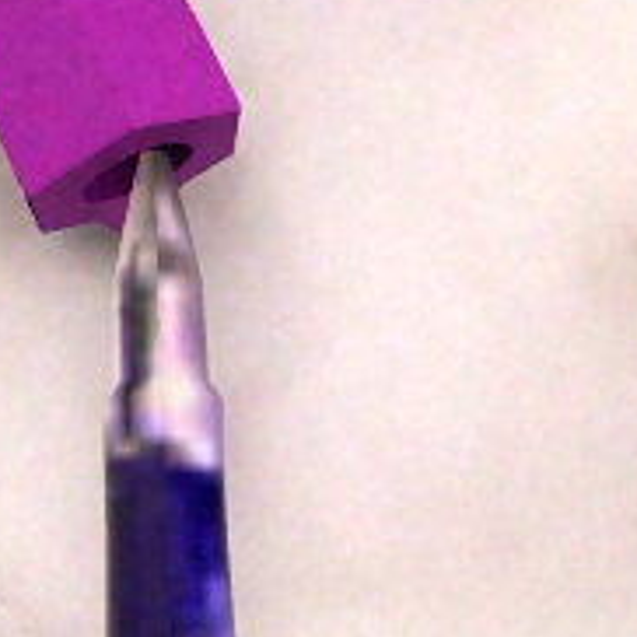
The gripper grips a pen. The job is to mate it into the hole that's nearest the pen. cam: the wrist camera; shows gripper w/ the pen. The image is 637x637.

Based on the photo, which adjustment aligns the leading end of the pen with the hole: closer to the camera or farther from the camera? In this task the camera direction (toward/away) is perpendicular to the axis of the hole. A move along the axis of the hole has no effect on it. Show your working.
Leading end at x=153, y=154, hole at x=137, y=173
Gap along the axis ≈ 0.8 mm
Pushed straight in, it lands at x=150, y=148
Its miss has a component of 17.9 px closer to the camera
Scale that way ≈ 2.9 px/mm
Offset = 17.9 / 2.9 = 6.2 mm
Answer: Farther

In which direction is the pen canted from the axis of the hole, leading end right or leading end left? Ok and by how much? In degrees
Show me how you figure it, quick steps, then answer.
Leading end at x=153, y=154
30 mm back along its center line: x=165, y=439
If it were straight, that would be at x=274, y=414
The difference has a component of 109.3 px left
At about 10.0 px/mm, that's 109.3 / 10.0 = 10.9 mm
Its tail end leans asin(10.9 / 30) = 21° that way, so its leading end points right
Answer: 21° right

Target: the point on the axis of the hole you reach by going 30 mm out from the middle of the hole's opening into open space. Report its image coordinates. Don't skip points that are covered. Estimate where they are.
x=251, y=420

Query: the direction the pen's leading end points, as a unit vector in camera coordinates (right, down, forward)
[-0.04, -1.00, 0.03]

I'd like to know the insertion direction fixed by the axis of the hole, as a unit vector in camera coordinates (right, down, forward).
[-0.41, -0.91, 0.02]
